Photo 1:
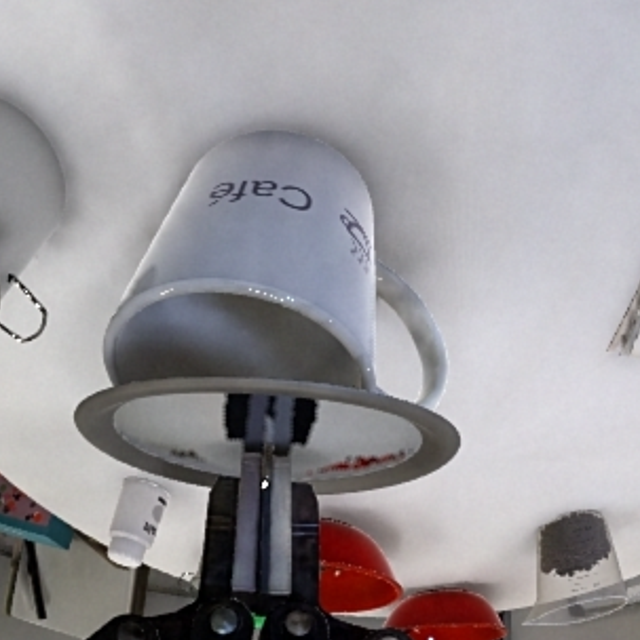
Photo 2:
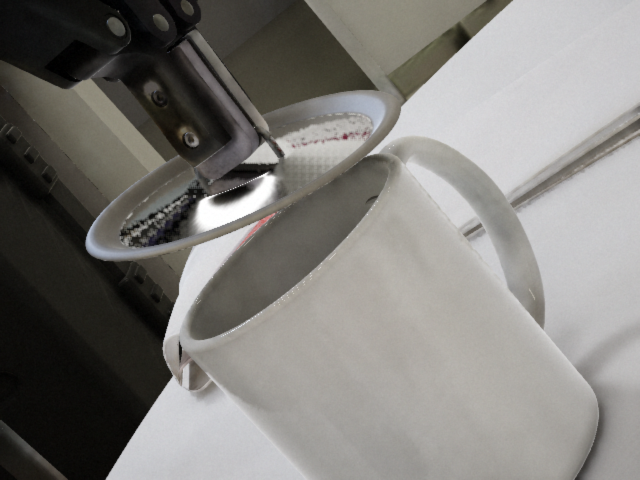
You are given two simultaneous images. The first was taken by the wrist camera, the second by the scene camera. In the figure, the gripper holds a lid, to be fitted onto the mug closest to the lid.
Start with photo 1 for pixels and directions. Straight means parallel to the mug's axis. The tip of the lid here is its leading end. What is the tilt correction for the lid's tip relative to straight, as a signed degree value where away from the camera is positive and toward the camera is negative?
+15°
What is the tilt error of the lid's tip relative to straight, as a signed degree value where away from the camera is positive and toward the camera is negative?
-15°
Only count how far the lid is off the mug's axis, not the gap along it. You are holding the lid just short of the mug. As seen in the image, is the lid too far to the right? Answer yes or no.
Yes
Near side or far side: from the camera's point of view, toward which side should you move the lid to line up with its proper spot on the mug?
Far side
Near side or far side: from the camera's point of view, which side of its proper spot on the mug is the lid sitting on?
Near side
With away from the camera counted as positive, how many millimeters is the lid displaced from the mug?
-5 mm
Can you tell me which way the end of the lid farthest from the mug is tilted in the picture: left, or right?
Right
